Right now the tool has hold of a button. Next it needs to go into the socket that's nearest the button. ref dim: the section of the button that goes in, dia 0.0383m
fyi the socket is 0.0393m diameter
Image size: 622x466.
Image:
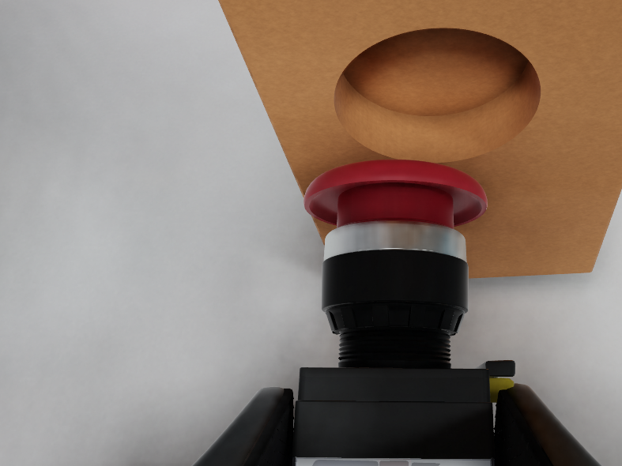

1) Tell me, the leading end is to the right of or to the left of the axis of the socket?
left
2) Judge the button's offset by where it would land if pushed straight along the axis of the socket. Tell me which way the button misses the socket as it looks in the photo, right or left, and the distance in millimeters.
Left, 9 millimeters
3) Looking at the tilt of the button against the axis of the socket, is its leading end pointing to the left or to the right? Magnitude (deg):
right, 1°
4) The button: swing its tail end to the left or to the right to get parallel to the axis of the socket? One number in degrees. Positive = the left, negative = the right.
-1
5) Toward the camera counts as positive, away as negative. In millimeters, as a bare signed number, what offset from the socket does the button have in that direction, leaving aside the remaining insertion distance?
-19
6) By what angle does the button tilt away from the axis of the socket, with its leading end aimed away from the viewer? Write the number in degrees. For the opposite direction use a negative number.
-14
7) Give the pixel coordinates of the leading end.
[395, 183]
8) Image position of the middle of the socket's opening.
[436, 104]
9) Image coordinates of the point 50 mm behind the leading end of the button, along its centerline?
[393, 440]
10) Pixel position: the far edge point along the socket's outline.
[435, 162]
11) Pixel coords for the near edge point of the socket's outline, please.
[438, 28]
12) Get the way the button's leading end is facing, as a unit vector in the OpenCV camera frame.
[0.01, -0.94, 0.35]
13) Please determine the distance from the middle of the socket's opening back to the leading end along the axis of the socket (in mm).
5 mm
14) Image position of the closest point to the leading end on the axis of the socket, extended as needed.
[437, 127]
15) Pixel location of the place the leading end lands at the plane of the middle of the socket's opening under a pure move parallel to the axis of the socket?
[395, 161]
